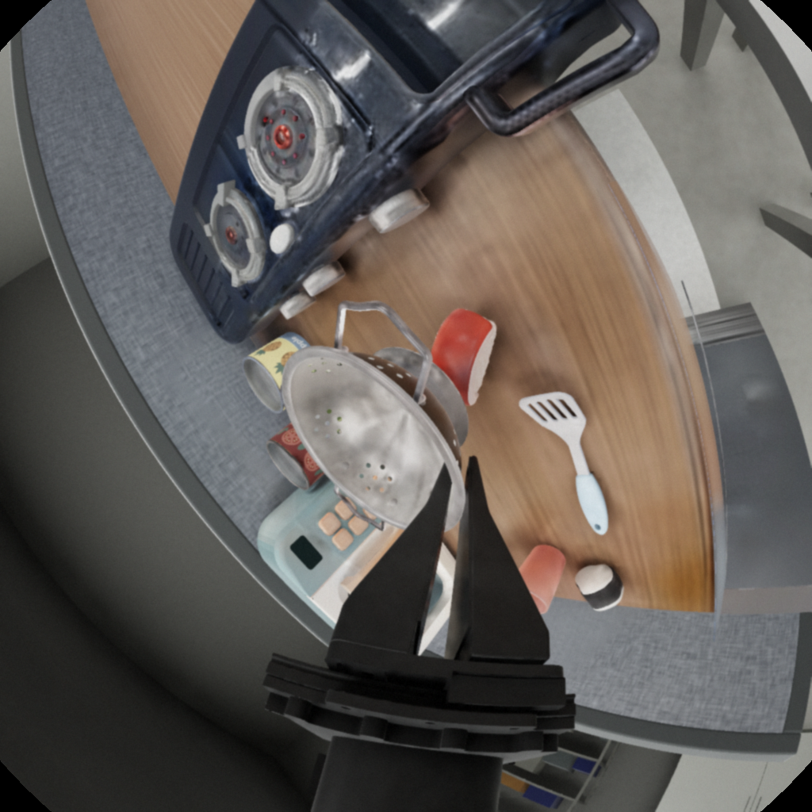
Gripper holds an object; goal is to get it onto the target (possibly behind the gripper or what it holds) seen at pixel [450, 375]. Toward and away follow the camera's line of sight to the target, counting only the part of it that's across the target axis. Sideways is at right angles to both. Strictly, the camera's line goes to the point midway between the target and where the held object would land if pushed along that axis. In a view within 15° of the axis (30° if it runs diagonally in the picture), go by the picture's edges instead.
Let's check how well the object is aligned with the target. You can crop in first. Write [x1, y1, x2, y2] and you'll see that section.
[330, 300, 510, 480]
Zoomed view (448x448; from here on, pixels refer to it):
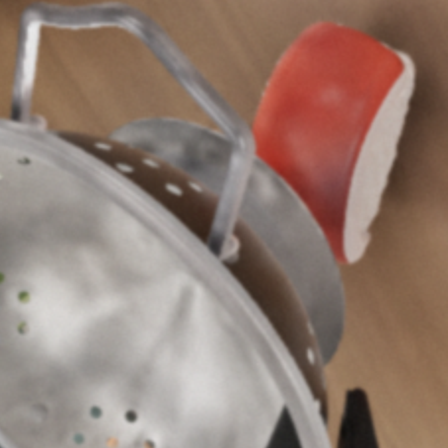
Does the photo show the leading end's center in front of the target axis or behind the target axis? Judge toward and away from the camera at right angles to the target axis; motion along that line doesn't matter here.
in front
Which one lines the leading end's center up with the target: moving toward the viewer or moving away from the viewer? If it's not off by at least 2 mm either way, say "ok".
away
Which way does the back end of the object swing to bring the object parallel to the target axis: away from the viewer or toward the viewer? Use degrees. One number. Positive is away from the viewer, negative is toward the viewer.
0.0
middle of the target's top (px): (299, 188)
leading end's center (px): (208, 258)
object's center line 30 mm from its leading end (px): (108, 353)
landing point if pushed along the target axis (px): (302, 170)
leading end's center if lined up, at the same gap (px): (206, 278)
